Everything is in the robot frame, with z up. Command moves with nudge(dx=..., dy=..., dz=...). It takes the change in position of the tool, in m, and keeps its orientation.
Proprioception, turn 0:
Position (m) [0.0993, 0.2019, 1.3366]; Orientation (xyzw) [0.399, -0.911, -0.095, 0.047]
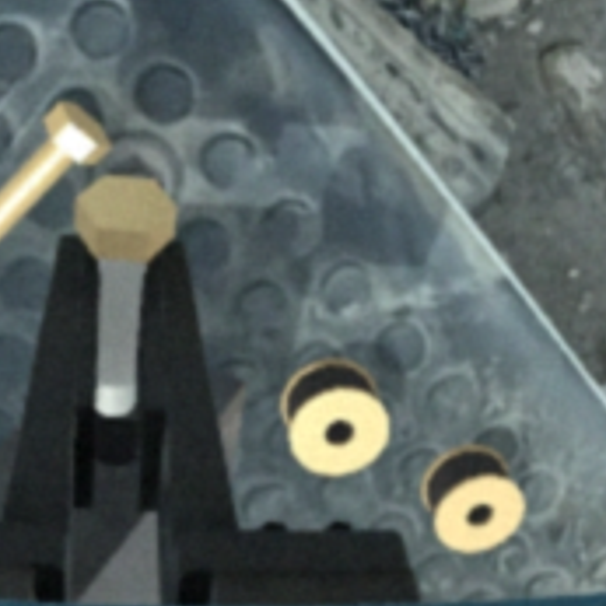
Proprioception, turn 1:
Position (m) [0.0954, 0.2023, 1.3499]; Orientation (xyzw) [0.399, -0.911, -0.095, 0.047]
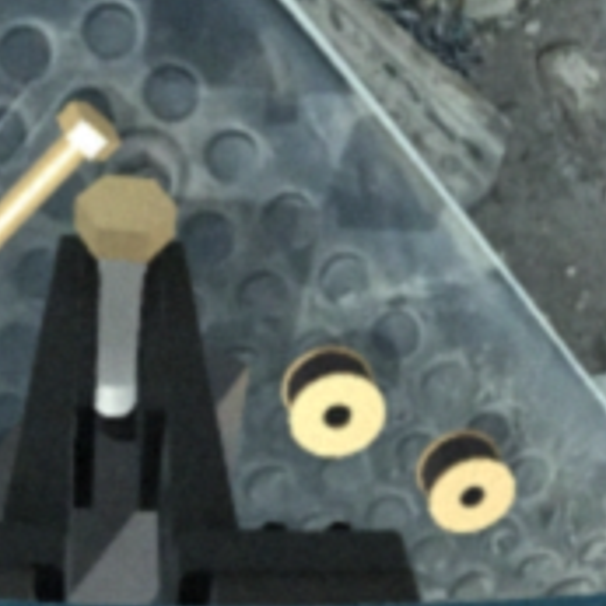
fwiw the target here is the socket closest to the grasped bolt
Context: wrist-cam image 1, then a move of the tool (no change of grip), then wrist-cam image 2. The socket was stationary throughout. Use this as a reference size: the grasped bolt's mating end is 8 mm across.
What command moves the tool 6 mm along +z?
nudge(dx=0.0000, dy=0.0000, dz=0.0060)
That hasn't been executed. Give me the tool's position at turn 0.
[0.0993, 0.2019, 1.3366]
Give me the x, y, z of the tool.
[0.0954, 0.2023, 1.3499]
